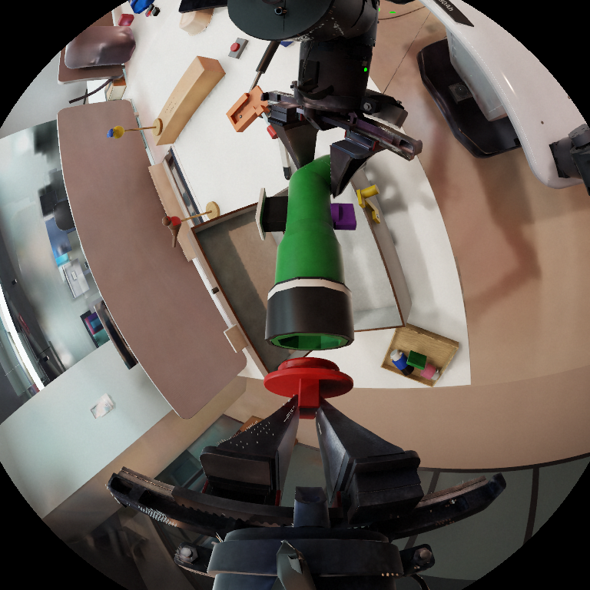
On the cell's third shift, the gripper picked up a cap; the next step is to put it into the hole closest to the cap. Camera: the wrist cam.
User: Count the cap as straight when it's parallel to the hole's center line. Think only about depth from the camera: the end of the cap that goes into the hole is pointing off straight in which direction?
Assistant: Away from the camera
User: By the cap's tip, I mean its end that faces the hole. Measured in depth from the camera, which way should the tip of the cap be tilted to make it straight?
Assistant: Toward the camera
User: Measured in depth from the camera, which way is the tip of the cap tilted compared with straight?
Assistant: Away from the camera
